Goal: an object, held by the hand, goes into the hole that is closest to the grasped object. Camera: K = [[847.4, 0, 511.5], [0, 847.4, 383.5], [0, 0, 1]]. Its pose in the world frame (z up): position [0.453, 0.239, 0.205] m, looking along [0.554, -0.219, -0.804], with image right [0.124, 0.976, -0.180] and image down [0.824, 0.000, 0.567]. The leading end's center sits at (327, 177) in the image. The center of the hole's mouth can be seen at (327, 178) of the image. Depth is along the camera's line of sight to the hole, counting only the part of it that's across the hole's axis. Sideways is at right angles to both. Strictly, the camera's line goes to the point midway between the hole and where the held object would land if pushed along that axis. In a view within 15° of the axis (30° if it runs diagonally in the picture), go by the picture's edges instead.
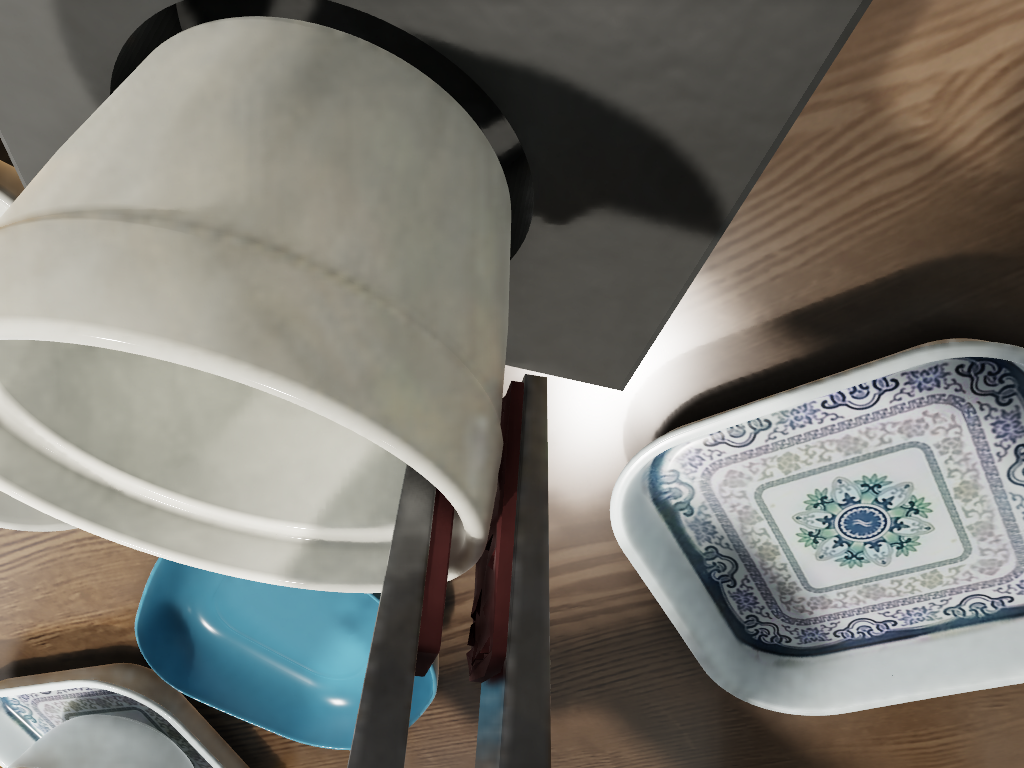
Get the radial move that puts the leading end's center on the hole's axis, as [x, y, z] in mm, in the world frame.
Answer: [3.1, -2.3, -1.5]

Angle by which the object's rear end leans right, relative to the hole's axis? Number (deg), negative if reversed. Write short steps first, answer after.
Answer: Leading end at (327, 177)
50 mm back along its center line: (239, 404)
If it were straight, that would be at (248, 409)
The difference has a component of 9.5 px left
At about 6.58 px/mm, that's 9.5 / 6.58 = 1.4 mm
Its rear end leans asin(1.4 / 50) = 2° that way, so its leading end points right
Final answer: -2

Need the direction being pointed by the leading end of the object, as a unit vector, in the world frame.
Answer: [-0.39, 0.05, -0.92]

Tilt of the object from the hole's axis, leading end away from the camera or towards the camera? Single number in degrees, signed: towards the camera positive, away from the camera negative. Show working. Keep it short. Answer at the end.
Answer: Leading end at (327, 177)
50 mm back along its center line: (239, 404)
If it were straight, that would be at (248, 409)
The difference has a component of 1.6 px towards the camera
At about 2.56 px/mm, that's 1.6 / 2.56 = 0.6 mm
Its rear end leans asin(0.6 / 50) = 1° that way, so its leading end points away from the camera
Final answer: -1

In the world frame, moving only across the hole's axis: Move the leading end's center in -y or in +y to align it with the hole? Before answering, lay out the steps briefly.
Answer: Move right ≈ 0.0 mm, along [0.52, 0.83, -0.21]
Move away from the camera ≈ 4.2 mm, along [0.75, -0.56, -0.36]
y: 0.0 × 0.83 + 4.2 × -0.56 = -2.4 mm
Final answer: -y

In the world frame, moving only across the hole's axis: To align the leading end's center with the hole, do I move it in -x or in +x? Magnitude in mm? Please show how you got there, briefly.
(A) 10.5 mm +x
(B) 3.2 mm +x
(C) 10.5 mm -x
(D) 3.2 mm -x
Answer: Move right ≈ 0.0 mm, along [0.52, 0.83, -0.21]
Move away from the camera ≈ 4.2 mm, along [0.75, -0.56, -0.36]
x: 0.0 × 0.52 + 4.2 × 0.75 = 3.2 mm
Final answer: B

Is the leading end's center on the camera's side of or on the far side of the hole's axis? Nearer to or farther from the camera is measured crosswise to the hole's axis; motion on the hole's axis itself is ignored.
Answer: camera's side

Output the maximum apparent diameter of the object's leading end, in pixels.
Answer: 392 px

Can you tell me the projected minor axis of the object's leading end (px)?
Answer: 249 px

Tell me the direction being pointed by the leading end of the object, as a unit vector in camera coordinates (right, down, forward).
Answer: [0.17, -0.84, 0.51]

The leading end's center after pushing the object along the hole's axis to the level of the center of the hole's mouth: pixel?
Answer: (331, 165)

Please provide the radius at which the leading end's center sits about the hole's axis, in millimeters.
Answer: 4.2 mm
